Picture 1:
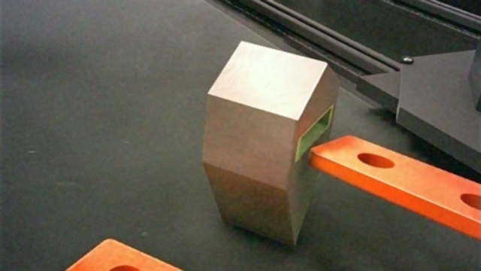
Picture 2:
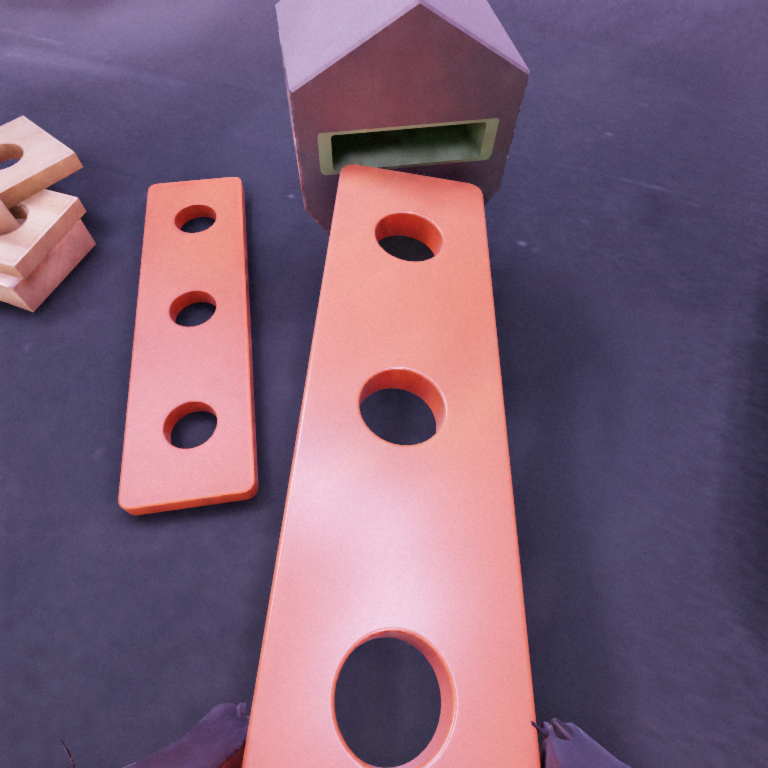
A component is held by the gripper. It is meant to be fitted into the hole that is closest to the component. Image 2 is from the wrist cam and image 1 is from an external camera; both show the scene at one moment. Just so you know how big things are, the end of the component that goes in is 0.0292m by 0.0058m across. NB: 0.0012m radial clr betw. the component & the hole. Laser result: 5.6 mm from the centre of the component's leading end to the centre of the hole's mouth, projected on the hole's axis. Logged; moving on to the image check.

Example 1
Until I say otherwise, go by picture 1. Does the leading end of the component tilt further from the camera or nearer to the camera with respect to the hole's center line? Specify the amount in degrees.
13.0° further
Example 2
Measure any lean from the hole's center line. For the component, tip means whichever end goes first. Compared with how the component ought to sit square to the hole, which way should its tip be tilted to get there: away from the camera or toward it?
Toward it
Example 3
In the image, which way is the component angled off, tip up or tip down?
Tip up
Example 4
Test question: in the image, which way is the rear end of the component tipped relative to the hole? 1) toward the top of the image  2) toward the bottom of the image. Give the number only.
2
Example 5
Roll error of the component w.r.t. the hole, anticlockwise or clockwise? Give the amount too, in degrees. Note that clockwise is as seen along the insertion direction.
7.0° clockwise
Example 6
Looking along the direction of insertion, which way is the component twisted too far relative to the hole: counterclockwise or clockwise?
clockwise
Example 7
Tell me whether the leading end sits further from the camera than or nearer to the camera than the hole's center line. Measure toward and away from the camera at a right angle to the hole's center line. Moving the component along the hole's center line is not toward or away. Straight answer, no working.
Further
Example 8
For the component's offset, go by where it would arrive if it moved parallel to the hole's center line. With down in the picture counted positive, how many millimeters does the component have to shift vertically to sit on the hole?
-4.4 mm
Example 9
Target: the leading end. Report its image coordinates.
(327, 148)
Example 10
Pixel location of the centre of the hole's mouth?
(315, 131)
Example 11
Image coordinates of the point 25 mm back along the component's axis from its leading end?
(391, 174)
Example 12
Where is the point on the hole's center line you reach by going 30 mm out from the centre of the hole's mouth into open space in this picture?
(398, 156)
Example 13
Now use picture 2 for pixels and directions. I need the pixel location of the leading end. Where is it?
(410, 184)
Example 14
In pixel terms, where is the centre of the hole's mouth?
(408, 147)
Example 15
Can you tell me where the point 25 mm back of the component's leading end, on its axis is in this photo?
(407, 272)
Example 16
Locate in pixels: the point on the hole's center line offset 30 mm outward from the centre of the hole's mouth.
(444, 252)
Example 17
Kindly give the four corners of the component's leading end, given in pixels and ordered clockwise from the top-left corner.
(343, 161), (480, 183), (472, 206), (341, 186)
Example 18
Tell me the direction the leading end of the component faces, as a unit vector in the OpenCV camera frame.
[0.05, -0.84, 0.54]
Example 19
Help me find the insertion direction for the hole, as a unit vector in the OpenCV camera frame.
[-0.18, -0.84, 0.50]
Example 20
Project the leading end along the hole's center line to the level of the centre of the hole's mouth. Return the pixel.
(404, 167)
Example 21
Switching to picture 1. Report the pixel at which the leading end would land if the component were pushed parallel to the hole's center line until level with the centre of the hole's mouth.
(312, 144)
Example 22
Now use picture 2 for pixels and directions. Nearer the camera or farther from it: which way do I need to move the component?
Nearer the camera.
